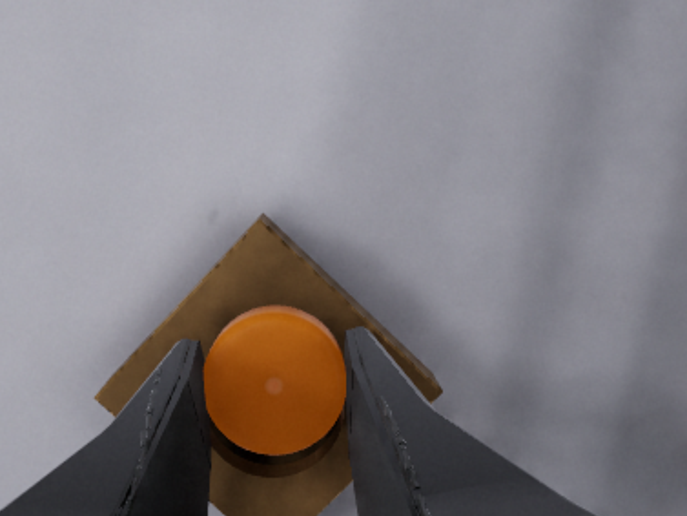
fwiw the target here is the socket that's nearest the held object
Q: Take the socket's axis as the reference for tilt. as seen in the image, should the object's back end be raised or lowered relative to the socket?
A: it should be lowered.

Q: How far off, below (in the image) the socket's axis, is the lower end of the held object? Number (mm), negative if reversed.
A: -6.6
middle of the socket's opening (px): (271, 408)
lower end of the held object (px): (275, 374)
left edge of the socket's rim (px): (199, 407)
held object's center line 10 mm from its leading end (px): (273, 384)
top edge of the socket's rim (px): (272, 337)
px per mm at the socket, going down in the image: 6.1
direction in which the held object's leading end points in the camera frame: [0.06, -0.15, 0.99]
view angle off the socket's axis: 15°

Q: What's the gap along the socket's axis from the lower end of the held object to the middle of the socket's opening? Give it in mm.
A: Hard to tell from nearly end-on: probably 0 to 14 mm. A look from the side would settle it.
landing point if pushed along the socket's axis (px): (276, 367)
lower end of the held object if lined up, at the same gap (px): (270, 416)
